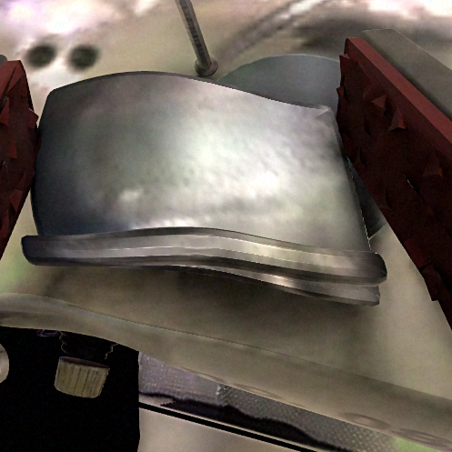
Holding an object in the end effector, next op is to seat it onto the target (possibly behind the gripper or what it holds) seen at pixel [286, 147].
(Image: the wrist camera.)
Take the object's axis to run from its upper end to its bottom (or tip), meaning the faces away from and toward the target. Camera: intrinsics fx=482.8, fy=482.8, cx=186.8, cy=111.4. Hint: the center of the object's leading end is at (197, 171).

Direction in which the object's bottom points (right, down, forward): [0.03, 0.49, 0.87]
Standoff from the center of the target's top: 14.4 mm
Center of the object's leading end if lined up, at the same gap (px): (282, 116)
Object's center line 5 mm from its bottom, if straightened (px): (189, 161)
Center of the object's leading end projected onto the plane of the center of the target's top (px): (214, 194)
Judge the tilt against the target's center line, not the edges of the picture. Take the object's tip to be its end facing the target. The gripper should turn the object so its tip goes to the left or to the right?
So the tip goes to the right.
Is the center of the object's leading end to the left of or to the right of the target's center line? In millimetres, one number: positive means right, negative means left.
-14.9
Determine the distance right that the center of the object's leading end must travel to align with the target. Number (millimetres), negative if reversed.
+14.9
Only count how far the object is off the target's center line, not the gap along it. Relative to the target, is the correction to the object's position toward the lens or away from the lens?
Away from the lens
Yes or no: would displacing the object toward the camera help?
No
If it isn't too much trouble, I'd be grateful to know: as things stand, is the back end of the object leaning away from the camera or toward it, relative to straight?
Away
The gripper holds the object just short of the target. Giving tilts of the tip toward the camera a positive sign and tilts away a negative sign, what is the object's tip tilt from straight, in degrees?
+2°
